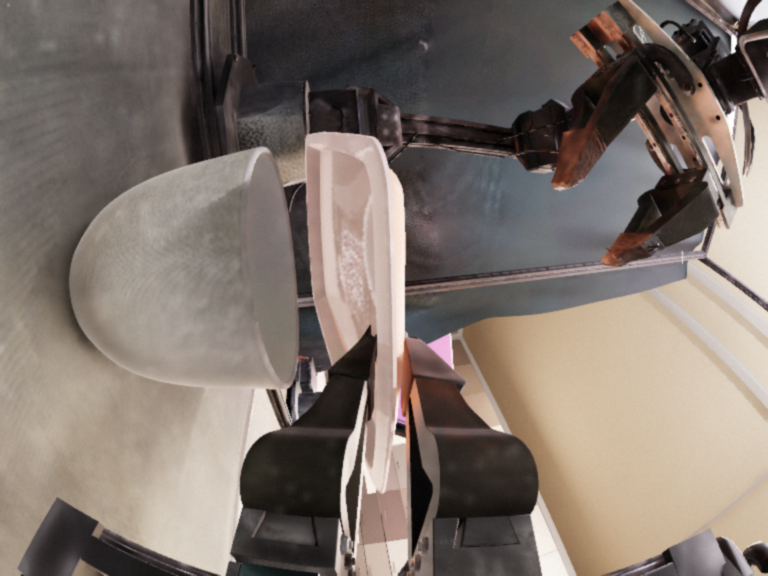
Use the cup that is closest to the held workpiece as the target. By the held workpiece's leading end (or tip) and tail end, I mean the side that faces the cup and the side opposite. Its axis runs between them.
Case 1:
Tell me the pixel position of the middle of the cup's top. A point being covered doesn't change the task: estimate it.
x=279, y=266
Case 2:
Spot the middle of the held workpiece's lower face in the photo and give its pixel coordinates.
x=324, y=266
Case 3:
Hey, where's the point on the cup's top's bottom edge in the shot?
x=295, y=382
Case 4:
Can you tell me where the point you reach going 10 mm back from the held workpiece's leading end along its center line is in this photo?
x=341, y=264
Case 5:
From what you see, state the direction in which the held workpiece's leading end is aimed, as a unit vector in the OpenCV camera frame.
[-0.95, 0.11, -0.28]
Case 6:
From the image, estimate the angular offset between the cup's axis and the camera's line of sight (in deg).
80°
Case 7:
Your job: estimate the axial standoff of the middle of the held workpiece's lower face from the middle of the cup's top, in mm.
22.2 mm
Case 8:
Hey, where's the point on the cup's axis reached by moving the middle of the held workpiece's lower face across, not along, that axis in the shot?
x=321, y=262
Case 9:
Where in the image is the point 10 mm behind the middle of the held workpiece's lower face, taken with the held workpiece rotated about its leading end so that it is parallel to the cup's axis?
x=341, y=264
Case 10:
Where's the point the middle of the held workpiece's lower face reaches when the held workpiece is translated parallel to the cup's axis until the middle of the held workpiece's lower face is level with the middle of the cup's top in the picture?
x=286, y=270
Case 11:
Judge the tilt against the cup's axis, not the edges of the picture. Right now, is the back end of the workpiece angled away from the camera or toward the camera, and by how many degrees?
Away from the camera, 10 degrees
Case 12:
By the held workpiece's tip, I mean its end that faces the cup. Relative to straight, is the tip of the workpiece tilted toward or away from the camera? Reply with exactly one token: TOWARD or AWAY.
TOWARD
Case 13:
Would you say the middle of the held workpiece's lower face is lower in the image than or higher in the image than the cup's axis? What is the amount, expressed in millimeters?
Lower, 2.5 mm
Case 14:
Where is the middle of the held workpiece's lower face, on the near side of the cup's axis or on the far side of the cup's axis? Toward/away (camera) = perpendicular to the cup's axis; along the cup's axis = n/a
Far side
